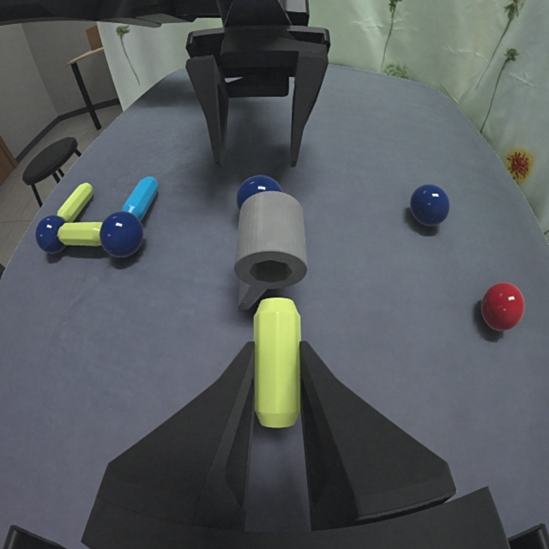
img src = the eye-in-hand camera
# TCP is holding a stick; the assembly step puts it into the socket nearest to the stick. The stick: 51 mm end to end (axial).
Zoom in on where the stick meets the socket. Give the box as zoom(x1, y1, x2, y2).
zoom(150, 230, 410, 490)
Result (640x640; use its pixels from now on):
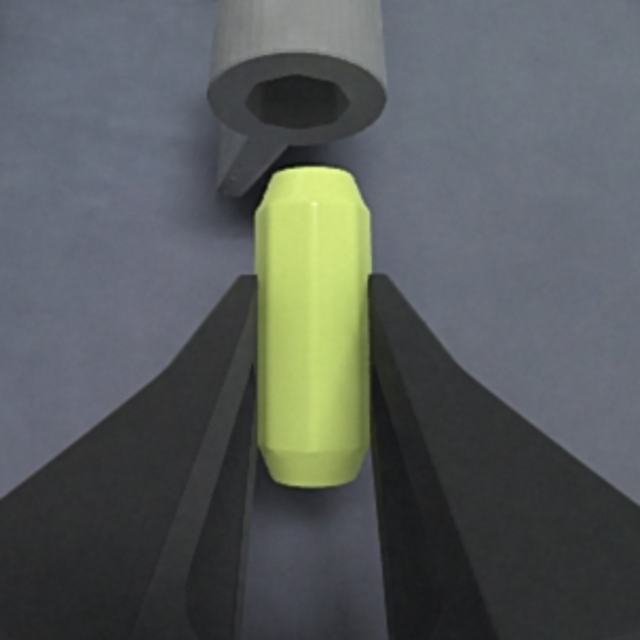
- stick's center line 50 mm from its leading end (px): [314, 470]
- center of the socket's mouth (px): [297, 103]
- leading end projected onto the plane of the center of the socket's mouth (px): [312, 93]
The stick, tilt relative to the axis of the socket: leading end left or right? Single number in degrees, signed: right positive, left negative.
-1
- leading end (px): [312, 175]
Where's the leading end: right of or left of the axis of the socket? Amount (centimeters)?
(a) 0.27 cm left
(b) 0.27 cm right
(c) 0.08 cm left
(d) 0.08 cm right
b
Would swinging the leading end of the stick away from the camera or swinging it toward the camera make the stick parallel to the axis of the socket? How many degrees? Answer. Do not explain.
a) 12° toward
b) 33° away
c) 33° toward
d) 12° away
d
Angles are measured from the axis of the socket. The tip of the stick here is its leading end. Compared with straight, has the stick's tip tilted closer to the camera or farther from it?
Closer to the camera.
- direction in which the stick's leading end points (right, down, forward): [-0.01, -0.95, 0.32]
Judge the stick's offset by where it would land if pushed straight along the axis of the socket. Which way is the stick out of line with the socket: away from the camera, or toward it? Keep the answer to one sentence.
It is out of line toward the camera.
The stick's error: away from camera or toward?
Toward the camera.
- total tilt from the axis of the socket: 12°
